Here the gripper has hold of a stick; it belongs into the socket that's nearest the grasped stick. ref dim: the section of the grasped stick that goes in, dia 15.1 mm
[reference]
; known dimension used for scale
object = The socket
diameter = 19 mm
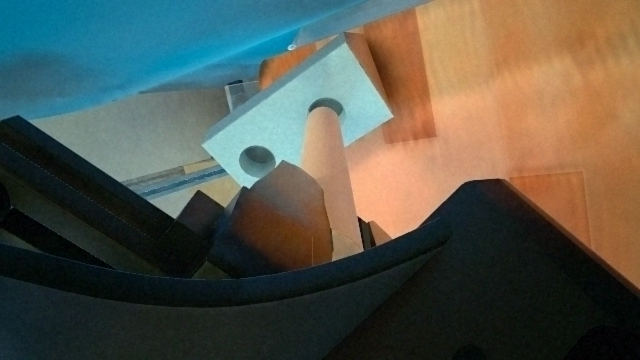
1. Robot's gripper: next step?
Tilt the stick's back end 10 degrees further from the camera, pivoting on its leading end. Shift the stick 1.8 mm to the right and 1.9 mm further from the camera. Then push it straight in.
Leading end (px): (323, 122)
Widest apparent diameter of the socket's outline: 39 px
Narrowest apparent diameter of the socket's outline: 36 px
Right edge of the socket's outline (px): (345, 115)
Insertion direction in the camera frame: [-0.01, -0.52, 0.85]
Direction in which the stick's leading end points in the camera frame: [0.00, -0.37, 0.93]
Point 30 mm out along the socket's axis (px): (328, 143)
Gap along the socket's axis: 12.0 mm
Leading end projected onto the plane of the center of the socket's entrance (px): (322, 112)
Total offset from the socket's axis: 2.6 mm
